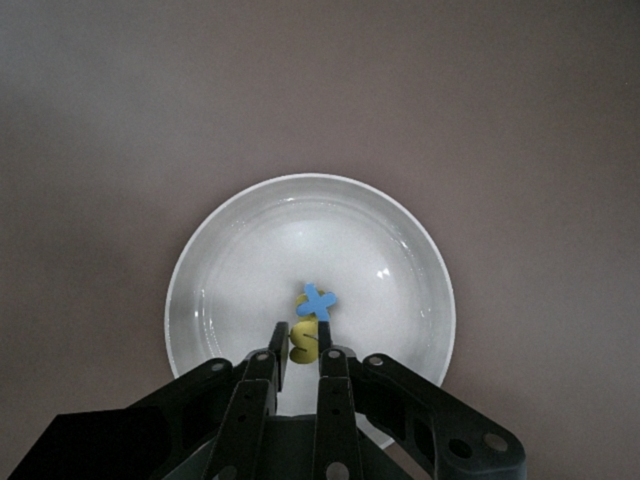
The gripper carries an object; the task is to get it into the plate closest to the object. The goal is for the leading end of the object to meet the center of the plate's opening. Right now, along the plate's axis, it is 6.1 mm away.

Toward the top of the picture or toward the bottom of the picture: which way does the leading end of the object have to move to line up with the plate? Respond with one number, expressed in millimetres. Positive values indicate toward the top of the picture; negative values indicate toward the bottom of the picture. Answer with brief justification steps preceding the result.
Leading end at [305, 341], plate at [312, 314]
Gap along the axis ≈ 6.1 mm
Pushed straight in, it lands at [306, 338]
Its miss has a component of 24.0 px toward the bottom of the picture
Scale that way ≈ 1.51 px/mm
Offset = 24.0 / 1.51 = 15.9 mm
So: 15.9
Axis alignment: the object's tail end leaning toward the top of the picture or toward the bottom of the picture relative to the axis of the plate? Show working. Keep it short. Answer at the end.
Leading end at [305, 341]
10 mm back along its center line: [304, 342]
If it were straight, that would be at [305, 346]
The difference has a component of 3.4 px toward the top of the picture
At about 1.68 px/mm, that's 3.4 / 1.68 = 2.0 mm
Its tail end leans asin(2.0 / 10) = 12° that way, so its leading end points toward the bottom of the picture
So: up
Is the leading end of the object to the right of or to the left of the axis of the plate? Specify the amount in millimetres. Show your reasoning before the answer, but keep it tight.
Leading end at [305, 341], plate at [312, 314]
Gap along the axis ≈ 6.1 mm
Pushed straight in, it lands at [306, 338]
Its miss has a component of 6.6 px left
Scale that way ≈ 1.47 px/mm
Offset = 6.6 / 1.47 = 4.5 mm
So: 4.5 mm left
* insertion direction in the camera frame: [-0.02, 0.09, 1.00]
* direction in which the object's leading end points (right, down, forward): [-0.01, 0.28, 0.96]
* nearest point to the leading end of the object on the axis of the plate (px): [312, 316]
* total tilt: 12°
